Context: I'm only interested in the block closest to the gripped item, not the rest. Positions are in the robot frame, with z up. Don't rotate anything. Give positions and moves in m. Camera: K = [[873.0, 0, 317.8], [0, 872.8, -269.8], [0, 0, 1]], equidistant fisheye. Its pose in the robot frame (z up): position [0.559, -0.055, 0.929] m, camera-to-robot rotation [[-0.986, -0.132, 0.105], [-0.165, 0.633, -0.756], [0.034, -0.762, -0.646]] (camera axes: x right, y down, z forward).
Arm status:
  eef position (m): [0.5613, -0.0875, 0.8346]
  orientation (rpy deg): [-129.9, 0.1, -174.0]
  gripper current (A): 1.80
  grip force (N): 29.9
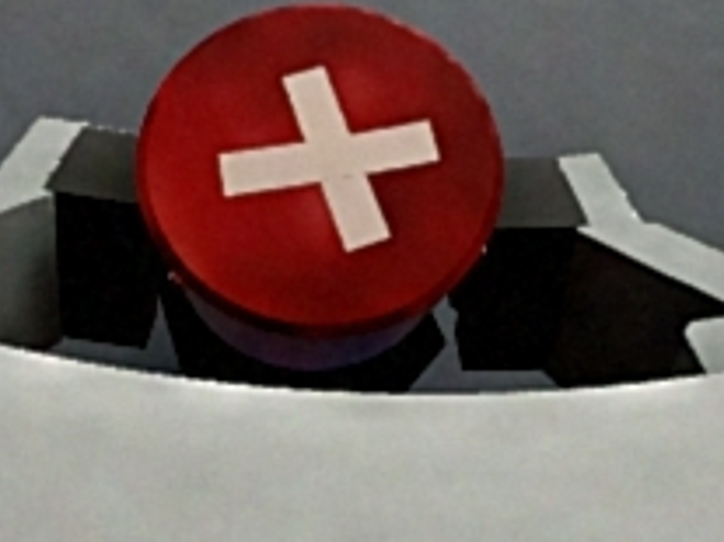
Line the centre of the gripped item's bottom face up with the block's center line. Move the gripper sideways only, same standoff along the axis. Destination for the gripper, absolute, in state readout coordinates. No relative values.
[0.5608, -0.0783, 0.8346]
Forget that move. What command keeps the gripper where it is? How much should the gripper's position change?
[0.0000, 0.0000, 0.0000]
